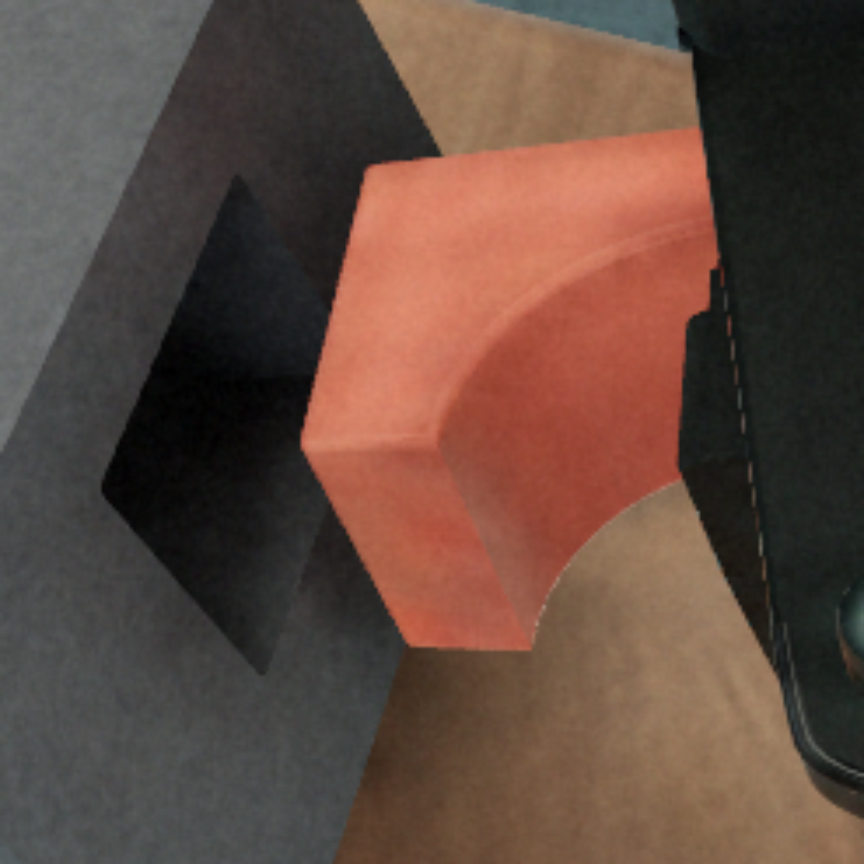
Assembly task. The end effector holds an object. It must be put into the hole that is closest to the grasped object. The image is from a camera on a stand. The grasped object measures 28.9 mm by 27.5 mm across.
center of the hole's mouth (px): (250, 428)
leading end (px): (384, 405)
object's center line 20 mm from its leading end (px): (643, 395)
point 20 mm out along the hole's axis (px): (489, 443)
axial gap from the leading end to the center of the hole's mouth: 6.7 mm
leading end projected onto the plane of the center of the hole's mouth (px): (311, 402)
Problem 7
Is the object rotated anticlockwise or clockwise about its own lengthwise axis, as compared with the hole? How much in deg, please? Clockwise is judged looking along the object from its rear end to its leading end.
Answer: clockwise, 4°
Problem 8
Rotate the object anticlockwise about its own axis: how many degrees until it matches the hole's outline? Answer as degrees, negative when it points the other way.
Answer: 4
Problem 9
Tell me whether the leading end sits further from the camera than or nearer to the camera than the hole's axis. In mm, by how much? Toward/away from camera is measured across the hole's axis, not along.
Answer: further, 9.5 mm
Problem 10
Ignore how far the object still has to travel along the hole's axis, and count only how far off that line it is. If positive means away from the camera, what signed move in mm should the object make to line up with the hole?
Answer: -9.5 mm
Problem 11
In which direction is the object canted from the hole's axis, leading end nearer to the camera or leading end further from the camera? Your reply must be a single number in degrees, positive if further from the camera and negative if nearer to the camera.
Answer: -8
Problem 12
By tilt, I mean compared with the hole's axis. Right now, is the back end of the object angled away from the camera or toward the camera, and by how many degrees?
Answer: Away from the camera, 8 degrees
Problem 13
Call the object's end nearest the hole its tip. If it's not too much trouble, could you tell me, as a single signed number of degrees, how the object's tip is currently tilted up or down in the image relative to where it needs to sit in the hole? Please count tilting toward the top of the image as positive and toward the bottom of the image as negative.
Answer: -5°
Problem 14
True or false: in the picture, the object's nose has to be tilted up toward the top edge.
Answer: True
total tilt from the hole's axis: 10°
